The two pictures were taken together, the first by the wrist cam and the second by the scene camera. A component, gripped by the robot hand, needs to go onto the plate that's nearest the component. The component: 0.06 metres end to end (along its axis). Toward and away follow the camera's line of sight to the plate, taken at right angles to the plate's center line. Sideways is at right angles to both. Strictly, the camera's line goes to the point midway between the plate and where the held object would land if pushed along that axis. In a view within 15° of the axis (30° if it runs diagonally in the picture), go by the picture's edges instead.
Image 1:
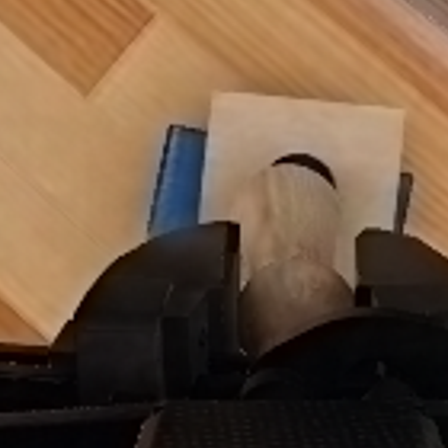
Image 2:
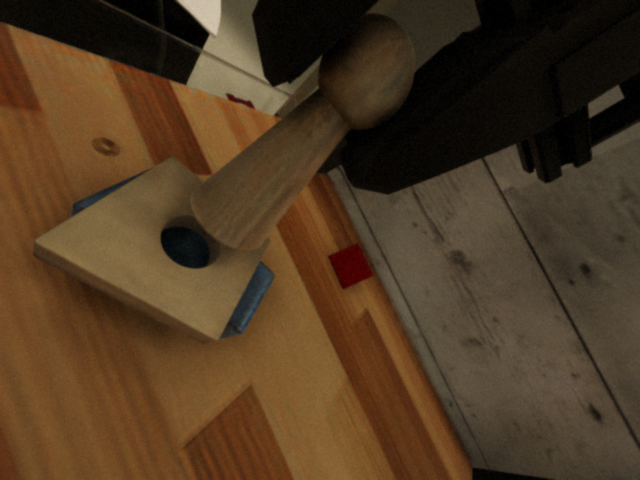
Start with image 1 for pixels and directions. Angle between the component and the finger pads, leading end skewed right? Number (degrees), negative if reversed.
-3

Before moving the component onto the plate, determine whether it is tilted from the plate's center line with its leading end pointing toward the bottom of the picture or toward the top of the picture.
Up

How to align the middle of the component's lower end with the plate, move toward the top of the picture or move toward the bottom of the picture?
Up

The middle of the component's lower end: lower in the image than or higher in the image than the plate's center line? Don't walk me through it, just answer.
Lower

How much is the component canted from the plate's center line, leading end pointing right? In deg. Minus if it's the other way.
-1

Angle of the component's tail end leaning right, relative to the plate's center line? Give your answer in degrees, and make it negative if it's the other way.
1
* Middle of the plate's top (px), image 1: (300, 192)
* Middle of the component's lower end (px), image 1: (285, 216)
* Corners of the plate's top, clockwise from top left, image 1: (211, 87), (407, 108), (387, 294), (191, 275)
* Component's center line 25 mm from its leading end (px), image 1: (290, 260)
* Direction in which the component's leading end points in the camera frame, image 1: [-0.07, -0.16, 0.99]
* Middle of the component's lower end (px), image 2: (229, 218)
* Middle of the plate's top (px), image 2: (193, 240)
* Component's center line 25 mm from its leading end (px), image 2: (286, 159)
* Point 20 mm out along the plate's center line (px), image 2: (225, 210)
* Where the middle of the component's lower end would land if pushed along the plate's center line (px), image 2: (210, 235)
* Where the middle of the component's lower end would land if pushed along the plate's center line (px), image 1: (284, 212)
